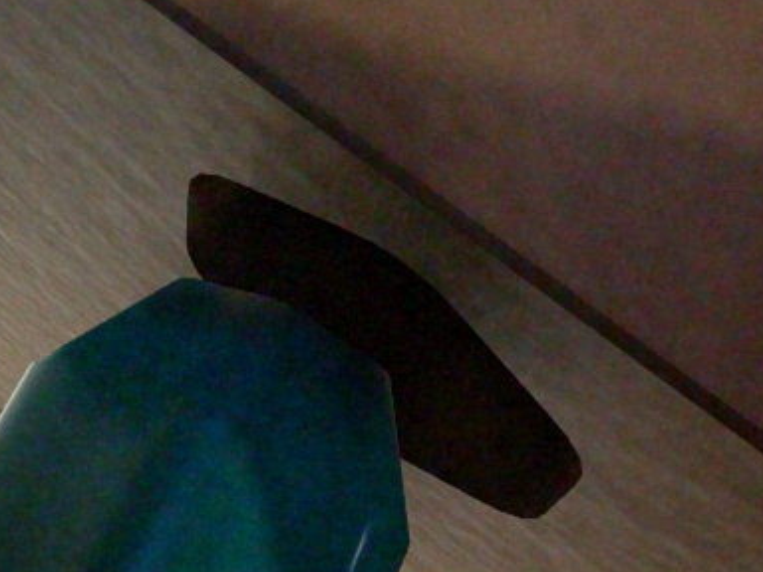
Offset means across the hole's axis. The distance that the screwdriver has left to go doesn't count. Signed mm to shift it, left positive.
-4.0 mm

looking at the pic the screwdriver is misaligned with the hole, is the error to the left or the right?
to the left

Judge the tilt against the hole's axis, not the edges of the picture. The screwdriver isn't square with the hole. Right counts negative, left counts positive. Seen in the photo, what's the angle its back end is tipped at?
-13°
